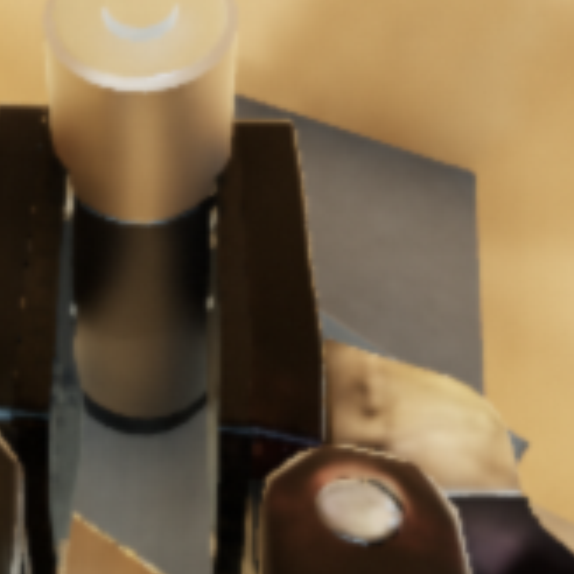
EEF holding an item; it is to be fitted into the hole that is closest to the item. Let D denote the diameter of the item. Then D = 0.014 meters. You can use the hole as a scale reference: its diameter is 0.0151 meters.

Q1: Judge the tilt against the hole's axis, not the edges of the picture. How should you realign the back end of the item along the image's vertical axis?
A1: Tilt it down
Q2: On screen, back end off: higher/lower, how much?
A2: Higher, 23°
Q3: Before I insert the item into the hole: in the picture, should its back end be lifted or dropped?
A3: Dropped
